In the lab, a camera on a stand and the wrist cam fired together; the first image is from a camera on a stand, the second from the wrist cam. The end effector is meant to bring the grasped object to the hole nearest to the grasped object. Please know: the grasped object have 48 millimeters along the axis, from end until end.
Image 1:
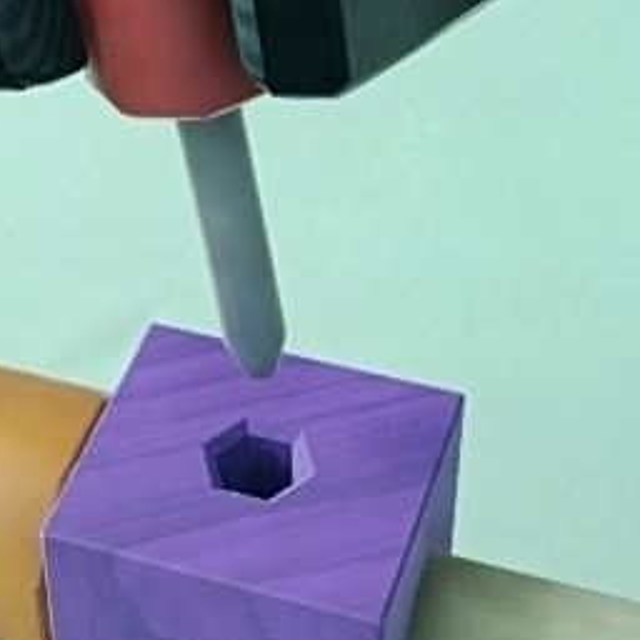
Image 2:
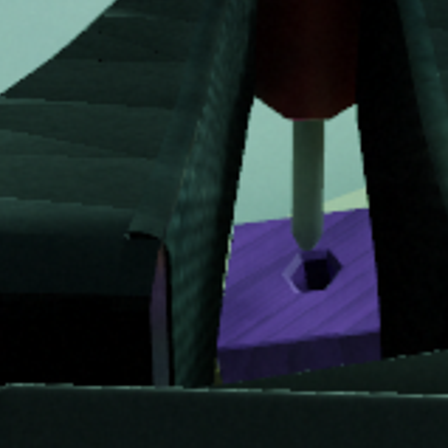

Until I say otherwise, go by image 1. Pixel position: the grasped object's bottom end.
[262, 372]
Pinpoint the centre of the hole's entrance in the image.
[258, 460]
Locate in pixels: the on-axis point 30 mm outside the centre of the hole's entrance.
[256, 119]
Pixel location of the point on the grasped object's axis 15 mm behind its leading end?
[224, 191]
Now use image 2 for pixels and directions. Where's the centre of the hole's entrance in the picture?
[312, 270]
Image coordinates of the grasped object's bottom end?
[306, 245]
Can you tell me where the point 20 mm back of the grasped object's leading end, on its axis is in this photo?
[308, 117]
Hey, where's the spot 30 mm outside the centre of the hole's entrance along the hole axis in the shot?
[270, 74]
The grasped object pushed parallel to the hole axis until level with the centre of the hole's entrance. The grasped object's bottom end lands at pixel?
[315, 284]
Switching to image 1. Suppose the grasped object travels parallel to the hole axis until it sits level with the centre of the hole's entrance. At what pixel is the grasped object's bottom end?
[262, 433]
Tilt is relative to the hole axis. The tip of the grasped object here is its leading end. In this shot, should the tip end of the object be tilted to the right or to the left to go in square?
It should be tilted to the left.
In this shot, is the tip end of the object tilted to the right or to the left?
It's tilted to the right.
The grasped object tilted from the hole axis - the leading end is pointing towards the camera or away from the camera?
towards
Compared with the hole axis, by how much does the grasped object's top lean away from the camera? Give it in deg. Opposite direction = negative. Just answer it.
7
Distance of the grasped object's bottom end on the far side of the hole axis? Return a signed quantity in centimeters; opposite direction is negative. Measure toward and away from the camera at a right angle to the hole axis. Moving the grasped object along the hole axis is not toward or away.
0.25
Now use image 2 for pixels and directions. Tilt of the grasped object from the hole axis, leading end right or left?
left
